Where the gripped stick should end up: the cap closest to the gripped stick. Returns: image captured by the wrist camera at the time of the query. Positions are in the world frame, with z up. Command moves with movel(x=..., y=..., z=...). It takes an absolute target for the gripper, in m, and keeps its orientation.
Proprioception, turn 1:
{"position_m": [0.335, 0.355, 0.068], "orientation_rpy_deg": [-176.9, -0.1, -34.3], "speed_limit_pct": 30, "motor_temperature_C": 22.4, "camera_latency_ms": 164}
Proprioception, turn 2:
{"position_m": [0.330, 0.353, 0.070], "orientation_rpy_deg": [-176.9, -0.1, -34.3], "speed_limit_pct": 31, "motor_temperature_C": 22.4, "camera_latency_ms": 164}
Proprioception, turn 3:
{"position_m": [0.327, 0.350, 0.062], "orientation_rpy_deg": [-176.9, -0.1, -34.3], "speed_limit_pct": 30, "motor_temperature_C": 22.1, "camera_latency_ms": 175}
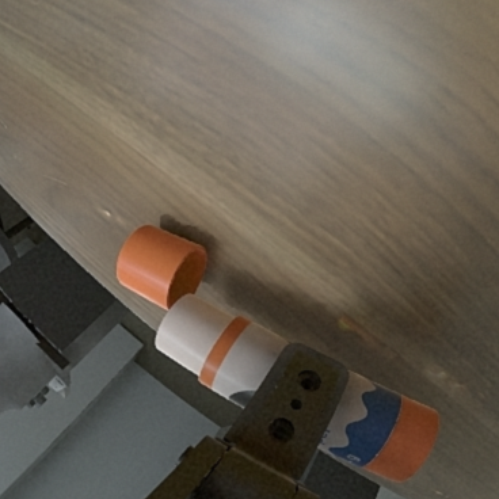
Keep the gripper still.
movel(x=0.327, y=0.350, z=0.062)
